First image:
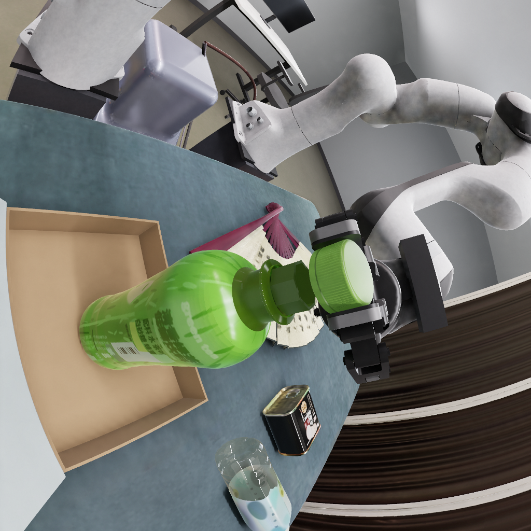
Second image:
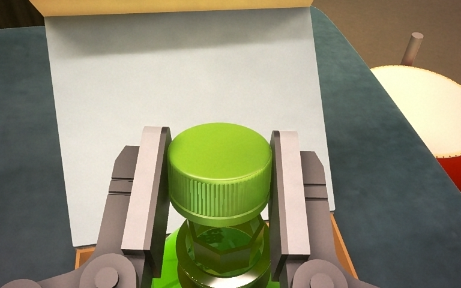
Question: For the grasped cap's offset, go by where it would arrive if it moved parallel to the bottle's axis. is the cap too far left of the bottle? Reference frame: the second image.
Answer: yes
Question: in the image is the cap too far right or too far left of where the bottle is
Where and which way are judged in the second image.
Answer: too far left
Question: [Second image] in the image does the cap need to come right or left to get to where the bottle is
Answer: right
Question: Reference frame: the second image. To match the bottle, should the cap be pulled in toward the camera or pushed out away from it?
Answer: Pulled in
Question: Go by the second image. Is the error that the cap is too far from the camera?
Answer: Yes
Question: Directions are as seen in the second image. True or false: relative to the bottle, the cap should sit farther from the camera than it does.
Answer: False
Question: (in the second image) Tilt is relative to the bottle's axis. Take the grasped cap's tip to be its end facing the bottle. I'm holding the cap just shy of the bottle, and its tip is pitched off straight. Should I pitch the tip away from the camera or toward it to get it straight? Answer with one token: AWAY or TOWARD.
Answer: AWAY
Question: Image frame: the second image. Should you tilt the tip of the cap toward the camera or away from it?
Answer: away
